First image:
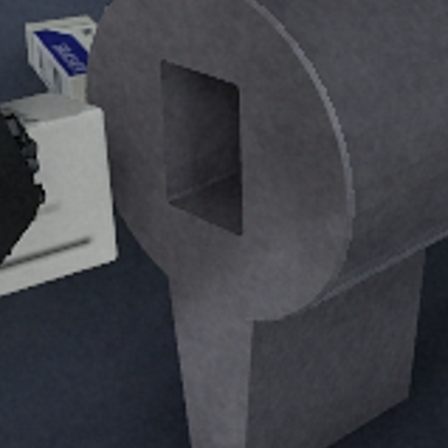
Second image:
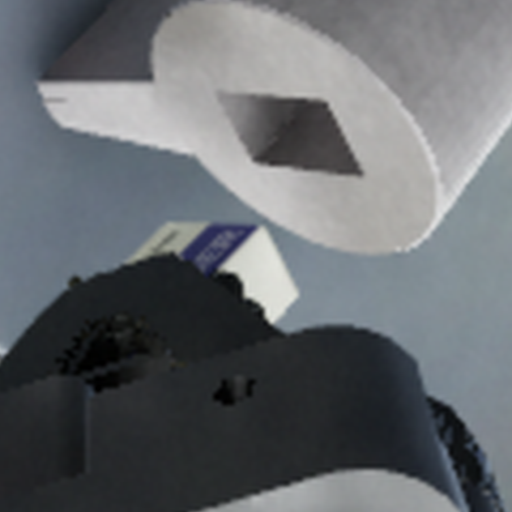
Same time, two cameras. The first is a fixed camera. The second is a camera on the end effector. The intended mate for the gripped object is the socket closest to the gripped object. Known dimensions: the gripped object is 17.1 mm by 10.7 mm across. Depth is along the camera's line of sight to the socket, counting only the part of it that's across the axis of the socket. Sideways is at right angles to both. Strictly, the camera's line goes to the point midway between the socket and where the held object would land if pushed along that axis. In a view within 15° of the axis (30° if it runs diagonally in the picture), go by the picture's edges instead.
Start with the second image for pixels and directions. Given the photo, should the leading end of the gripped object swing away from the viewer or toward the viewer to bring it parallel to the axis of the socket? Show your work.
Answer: Leading end at [232, 256]
10 mm back along its center line: [183, 306]
If it were straight, that would be at [186, 315]
The difference has a component of 3.8 px toward the viewer
At about 3.51 px/mm, that's 3.8 / 3.51 = 1.1 mm
Its back end leans asin(1.1 / 10) = 6° that way, so its leading end points away from the viewer
Answer: Toward
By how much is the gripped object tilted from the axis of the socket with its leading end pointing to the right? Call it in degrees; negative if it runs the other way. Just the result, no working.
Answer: 5
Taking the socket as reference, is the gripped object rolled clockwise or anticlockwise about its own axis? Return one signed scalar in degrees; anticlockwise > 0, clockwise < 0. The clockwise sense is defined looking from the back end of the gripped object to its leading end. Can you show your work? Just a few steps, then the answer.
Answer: Across its leading end, its midline runs from [214, 221] to [250, 291]
Matched to the socket, that would run from [217, 221] to [247, 291]
So it's rolled about 6° anticlockwise
Answer: 6
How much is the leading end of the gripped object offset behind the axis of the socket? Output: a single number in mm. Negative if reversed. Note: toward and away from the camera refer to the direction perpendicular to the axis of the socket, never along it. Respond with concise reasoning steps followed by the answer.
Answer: The second image: leading end at [232, 256], socket at [287, 133]
The first image: leading end at [85, 172], socket at [200, 147]
Let g be the gap along the axis, d the offset away from the second image's camera, and s the offset to the right in the second image
s ≈ 4.3 mm
In the second image it looks 16.0 mm out along the axis: 0.85 g + 0.52 d - 0.01 s = 16.0
In the first image it looks -2.1 mm across the axis (down is positive): 0.99 d - 0.14 s = -2.1
Solving: g = 19.8 mm, d = -1.5 mm
Answer: -1.5
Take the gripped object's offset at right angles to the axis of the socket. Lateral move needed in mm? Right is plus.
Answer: -4.3 mm
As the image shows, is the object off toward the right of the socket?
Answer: Yes
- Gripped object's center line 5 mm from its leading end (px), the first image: [46, 183]
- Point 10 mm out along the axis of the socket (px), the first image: [139, 172]
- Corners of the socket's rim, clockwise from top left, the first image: [159, 59], [239, 84], [243, 238], [166, 202]
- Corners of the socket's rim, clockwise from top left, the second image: [212, 90], [326, 100], [366, 178], [253, 163]
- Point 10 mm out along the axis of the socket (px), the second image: [245, 185]
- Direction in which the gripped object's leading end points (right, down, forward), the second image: [0.63, -0.54, 0.55]
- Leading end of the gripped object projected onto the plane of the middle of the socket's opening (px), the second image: [318, 149]
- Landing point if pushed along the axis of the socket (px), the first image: [213, 122]
